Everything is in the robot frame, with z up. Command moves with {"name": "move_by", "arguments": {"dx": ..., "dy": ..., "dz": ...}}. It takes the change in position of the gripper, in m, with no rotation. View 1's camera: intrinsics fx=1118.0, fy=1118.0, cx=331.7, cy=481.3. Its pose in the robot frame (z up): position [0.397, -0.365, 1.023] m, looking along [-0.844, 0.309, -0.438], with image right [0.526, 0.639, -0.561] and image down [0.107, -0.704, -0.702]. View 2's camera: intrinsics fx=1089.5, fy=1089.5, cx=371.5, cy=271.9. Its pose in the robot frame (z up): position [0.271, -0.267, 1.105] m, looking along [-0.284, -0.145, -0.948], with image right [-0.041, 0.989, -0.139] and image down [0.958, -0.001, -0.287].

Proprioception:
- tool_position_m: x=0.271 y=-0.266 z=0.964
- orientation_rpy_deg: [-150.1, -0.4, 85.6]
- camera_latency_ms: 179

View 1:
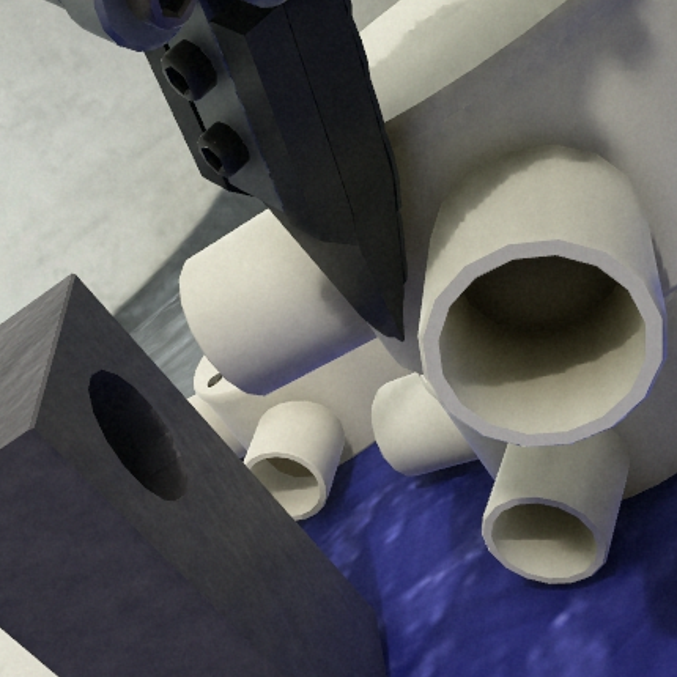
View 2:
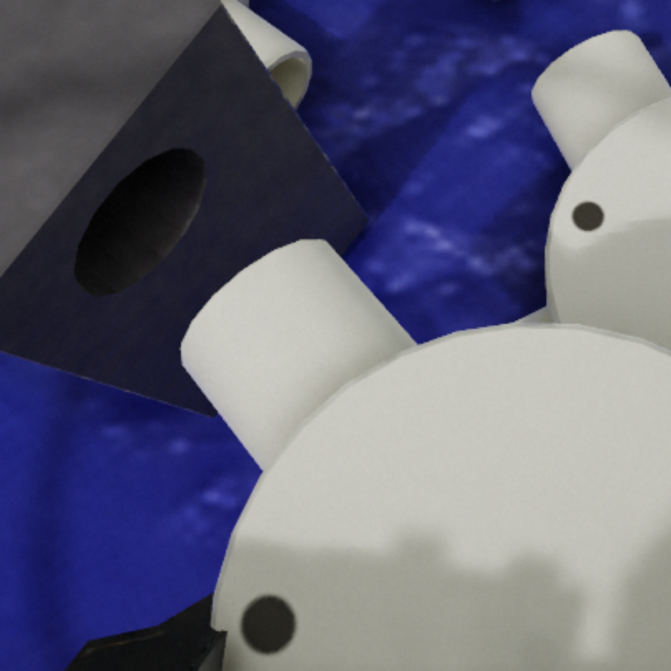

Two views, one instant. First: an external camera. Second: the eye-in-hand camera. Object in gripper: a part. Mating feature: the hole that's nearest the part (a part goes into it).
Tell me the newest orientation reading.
[-150.1, -0.4, 85.6]
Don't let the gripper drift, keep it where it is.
{"name": "move_by", "arguments": {"dx": 0.000, "dy": 0.000, "dz": 0.000}}
